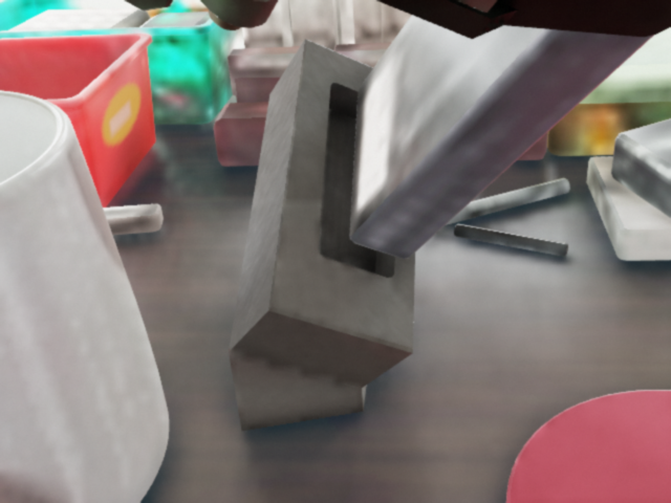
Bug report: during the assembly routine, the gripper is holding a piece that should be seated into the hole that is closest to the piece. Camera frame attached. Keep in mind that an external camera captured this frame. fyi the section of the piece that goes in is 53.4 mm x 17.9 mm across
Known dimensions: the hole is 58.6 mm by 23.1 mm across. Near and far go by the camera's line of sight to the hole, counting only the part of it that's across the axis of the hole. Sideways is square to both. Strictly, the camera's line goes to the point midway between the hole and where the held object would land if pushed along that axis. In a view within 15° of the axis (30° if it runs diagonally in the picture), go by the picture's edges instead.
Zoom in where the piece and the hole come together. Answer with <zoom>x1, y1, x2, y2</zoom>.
<zoom>220, 0, 610, 390</zoom>
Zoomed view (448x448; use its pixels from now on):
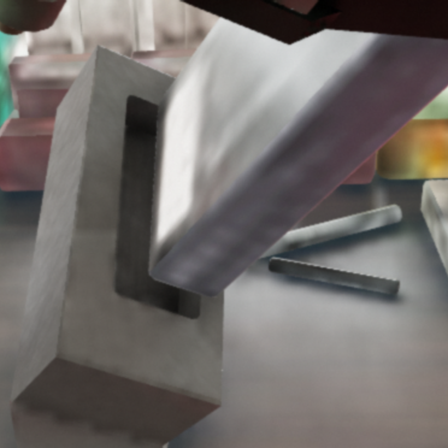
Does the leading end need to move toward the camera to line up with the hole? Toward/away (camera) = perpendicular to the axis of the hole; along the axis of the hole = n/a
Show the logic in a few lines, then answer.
Leading end at [182, 197], hole at [161, 201]
Gap along the axis ≈ 2.1 mm
Pushed straight in, it lands at [178, 202]
Its miss has a component of 10.2 px away from the camera
Scale that way ≈ 2.99 px/mm
Offset = 10.2 / 2.99 = 3.4 mm
=> yes
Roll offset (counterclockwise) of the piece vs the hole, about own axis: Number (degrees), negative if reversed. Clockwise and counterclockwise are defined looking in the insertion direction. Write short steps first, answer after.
Across its leading end, its midline runs from [149, 185] to [215, 209]
Matched to the hole, that would run from [149, 185] to [215, 209]
So it's rolled about 0°
=> 0
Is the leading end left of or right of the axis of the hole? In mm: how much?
right, 3.2 mm
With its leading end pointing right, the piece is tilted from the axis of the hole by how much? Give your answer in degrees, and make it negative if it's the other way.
+1
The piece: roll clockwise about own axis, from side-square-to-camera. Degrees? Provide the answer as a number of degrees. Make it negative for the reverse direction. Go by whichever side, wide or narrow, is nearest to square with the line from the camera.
-29
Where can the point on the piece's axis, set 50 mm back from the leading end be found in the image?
[303, 60]
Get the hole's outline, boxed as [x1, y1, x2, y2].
[106, 92, 207, 321]
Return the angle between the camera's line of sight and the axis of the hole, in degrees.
45°
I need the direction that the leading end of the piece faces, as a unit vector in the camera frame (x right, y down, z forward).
[-0.43, 0.46, 0.78]
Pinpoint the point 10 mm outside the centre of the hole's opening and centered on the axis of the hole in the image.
[182, 177]
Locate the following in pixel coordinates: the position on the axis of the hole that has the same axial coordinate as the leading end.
[165, 196]
